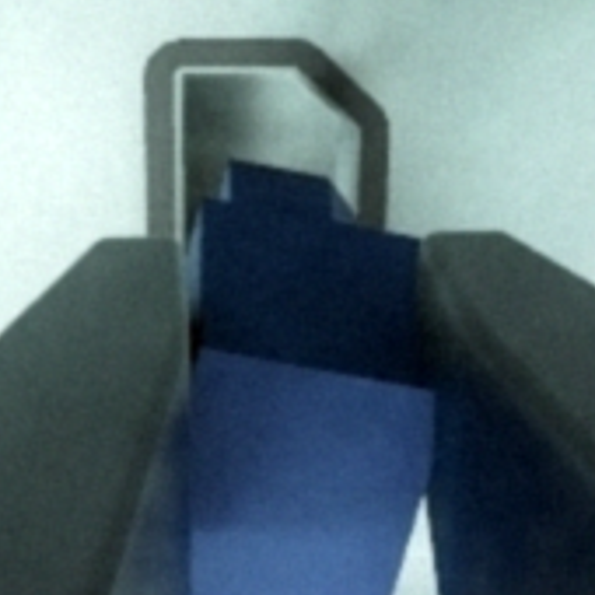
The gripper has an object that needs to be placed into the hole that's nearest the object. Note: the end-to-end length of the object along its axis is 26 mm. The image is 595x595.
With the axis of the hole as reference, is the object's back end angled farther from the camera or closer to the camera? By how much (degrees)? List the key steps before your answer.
Leading end at (265, 293)
20 mm back along its center line: (274, 482)
If it were straight, that would be at (277, 476)
The difference has a component of 5.5 px farther from the camera
At about 16.64 px/mm, that's 5.5 / 16.64 = 0.3 mm
Its back end leans asin(0.3 / 20) = 1° that way, so its leading end points closer to the camera
So: 1° farther

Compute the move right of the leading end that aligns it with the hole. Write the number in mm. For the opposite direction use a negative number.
0.4

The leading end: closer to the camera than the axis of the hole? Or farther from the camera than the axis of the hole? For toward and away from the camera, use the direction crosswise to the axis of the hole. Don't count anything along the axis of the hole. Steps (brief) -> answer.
Leading end at (265, 293), hole at (265, 214)
Gap along the axis ≈ 5.5 mm
Pushed straight in, it lands at (262, 252)
Its miss has a component of 37.6 px farther from the camera
Scale that way ≈ 14.57 px/mm
Offset = 37.6 / 14.57 = 2.6 mm
So: farther
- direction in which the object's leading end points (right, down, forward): [0.04, -0.42, 0.91]
